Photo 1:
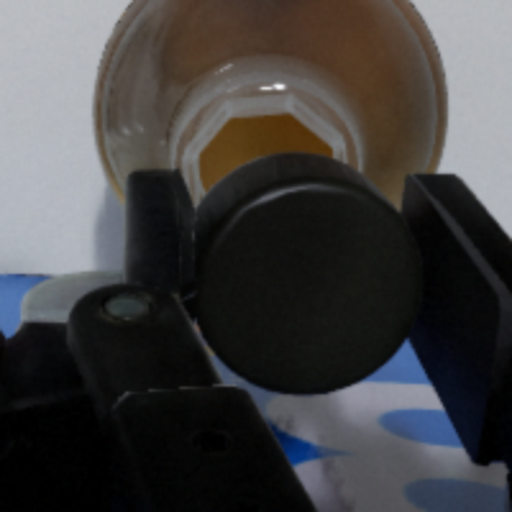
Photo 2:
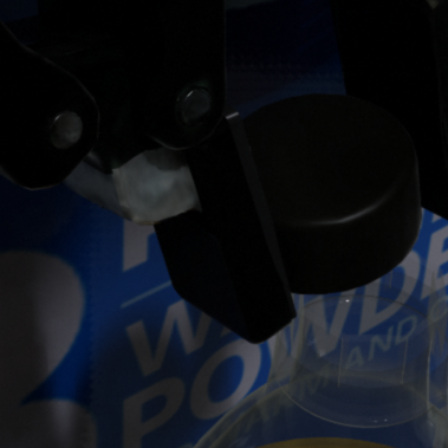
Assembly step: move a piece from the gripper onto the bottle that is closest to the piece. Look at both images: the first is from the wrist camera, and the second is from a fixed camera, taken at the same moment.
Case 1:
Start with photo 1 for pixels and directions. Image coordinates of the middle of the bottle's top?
(266, 186)
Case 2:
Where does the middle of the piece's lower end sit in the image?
(290, 259)
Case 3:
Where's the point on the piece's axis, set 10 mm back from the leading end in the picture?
(304, 282)
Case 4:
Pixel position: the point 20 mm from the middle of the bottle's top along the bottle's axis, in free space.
(265, 218)
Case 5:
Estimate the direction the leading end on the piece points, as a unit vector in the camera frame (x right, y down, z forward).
[-0.01, -0.21, 0.98]
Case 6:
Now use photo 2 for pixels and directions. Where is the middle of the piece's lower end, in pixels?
(320, 222)
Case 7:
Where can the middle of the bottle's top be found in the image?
(369, 288)
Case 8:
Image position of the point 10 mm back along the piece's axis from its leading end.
(315, 172)
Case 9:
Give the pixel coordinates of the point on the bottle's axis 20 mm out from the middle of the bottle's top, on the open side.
(382, 183)
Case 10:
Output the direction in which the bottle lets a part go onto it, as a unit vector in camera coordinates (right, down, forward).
[-0.07, 0.71, 0.70]
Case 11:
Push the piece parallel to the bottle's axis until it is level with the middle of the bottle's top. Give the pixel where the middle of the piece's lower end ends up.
(316, 270)
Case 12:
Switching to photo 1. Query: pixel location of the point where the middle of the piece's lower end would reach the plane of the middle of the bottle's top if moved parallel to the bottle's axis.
(290, 242)
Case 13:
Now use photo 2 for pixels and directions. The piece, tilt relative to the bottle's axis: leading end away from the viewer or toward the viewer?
Away
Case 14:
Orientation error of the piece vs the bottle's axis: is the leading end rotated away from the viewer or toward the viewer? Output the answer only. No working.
Away
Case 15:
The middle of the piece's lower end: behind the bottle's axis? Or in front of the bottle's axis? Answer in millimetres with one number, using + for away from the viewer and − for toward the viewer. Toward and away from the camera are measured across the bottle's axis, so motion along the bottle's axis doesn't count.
3.0
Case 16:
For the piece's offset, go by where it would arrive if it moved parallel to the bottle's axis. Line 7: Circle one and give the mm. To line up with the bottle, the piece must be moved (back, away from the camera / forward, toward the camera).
Forward, toward the camera, 3.0 mm
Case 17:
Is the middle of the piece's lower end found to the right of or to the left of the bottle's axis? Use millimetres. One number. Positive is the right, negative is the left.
-8.3
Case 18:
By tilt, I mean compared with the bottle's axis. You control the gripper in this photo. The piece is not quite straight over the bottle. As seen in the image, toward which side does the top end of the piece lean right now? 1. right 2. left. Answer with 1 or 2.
2
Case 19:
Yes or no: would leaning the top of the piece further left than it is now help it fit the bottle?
no
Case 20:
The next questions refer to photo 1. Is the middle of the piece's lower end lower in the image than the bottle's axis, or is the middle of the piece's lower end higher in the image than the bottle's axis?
Lower
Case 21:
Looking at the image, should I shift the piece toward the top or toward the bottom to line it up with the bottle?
Shift it toward the top of the image.
